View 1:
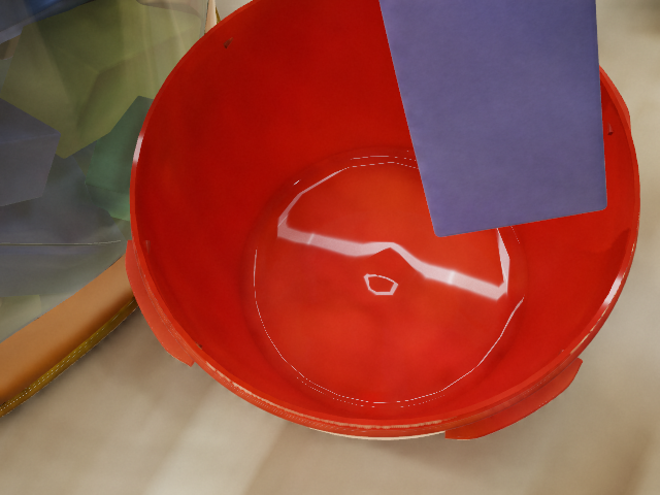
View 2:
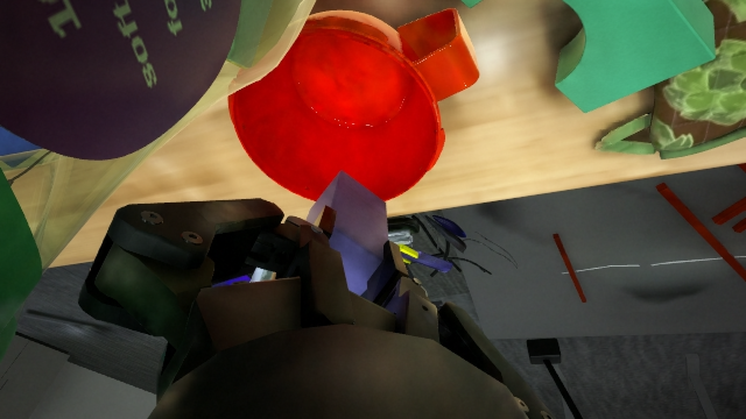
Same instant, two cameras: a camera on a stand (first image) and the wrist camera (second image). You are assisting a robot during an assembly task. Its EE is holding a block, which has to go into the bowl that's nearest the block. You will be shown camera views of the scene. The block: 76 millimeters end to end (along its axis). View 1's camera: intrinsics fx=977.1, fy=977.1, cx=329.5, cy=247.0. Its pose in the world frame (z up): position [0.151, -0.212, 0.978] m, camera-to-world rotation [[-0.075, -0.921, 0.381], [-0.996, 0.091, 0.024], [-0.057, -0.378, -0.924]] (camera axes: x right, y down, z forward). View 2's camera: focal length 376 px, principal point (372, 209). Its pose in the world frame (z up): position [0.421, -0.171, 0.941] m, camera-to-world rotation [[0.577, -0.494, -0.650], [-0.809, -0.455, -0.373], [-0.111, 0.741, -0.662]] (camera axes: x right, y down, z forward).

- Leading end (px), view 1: (510, 170)
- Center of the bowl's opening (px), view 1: (380, 173)
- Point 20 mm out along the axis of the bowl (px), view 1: (380, 137)
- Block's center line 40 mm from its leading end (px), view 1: (487, 27)
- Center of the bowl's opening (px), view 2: (334, 137)
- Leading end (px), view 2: (348, 205)
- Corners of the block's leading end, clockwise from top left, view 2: (341, 168), (387, 202), (353, 239), (309, 209)
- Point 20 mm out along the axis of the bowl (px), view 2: (328, 156)
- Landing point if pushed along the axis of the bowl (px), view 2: (354, 173)
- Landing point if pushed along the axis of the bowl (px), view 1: (496, 226)
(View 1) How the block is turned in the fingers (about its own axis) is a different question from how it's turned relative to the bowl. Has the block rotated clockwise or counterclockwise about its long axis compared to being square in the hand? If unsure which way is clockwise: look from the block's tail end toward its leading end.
Clockwise
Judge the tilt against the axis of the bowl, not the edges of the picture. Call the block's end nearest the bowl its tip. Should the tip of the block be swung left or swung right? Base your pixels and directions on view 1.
It should be swung left.
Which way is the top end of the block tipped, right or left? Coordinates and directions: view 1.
It's tipped left.
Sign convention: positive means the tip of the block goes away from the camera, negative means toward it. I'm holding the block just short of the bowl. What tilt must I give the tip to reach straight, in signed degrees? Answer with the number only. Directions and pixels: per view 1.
20
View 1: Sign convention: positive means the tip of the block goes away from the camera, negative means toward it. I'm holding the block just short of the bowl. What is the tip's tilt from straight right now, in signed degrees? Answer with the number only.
-20
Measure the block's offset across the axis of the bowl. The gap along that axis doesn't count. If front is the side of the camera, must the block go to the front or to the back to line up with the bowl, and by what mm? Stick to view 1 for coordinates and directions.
To the back, 12.0 mm.
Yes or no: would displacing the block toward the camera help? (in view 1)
No
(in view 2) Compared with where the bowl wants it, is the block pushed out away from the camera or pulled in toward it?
Pushed out
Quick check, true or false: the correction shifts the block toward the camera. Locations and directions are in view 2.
True
